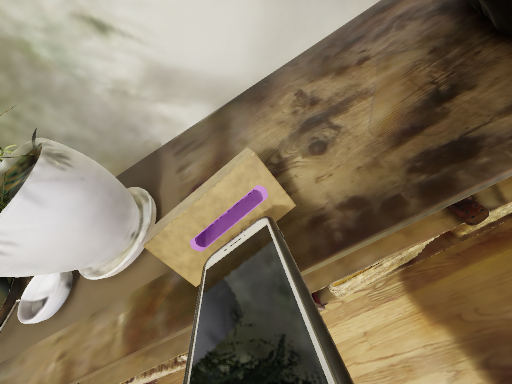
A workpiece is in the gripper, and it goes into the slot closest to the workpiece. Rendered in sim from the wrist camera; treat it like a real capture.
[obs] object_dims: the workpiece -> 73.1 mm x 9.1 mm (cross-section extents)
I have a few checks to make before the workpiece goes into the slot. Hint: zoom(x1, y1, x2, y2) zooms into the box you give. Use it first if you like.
zoom(70, 94, 360, 384)
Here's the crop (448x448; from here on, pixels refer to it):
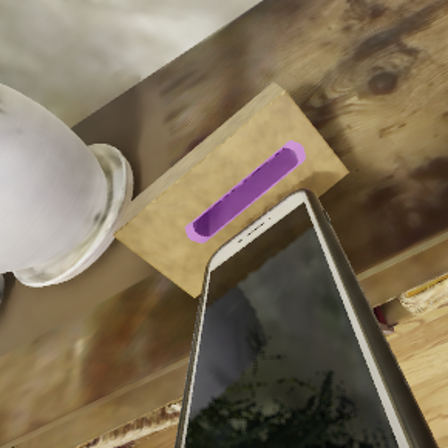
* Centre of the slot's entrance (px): (245, 193)
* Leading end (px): (259, 223)
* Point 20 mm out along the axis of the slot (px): (248, 208)
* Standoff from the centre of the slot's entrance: 23.8 mm
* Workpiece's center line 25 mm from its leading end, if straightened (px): (266, 249)
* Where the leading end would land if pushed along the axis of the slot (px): (255, 203)

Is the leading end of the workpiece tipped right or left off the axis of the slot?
Right

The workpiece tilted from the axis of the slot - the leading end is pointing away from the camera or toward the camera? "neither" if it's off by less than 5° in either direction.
neither

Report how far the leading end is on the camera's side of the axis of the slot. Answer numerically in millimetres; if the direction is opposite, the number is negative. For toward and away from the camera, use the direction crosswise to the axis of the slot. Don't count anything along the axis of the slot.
-8.5

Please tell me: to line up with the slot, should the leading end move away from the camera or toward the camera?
Toward

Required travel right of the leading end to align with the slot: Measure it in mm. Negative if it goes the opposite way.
-4.1

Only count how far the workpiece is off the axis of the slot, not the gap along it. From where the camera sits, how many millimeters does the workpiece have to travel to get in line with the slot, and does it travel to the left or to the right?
4.1 mm, to the left

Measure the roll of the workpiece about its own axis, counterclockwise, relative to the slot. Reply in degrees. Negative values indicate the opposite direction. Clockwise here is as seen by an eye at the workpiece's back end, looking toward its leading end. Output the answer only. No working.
-1
